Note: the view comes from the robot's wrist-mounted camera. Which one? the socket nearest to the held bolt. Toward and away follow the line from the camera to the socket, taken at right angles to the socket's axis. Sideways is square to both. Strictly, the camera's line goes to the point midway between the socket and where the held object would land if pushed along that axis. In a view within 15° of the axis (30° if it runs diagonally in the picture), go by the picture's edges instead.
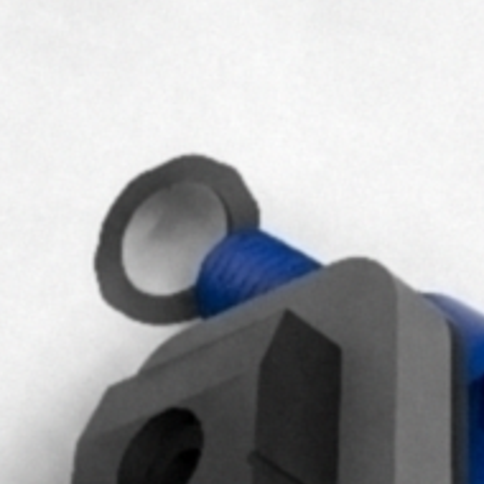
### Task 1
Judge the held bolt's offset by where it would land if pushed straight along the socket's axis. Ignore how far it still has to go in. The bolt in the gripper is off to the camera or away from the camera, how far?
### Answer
Away from the camera, 5.9 mm.
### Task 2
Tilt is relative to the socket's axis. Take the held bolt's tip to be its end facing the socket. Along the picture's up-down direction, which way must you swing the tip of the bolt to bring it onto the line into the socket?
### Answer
Upward
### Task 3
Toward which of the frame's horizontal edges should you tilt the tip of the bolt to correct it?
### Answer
Toward the top edge
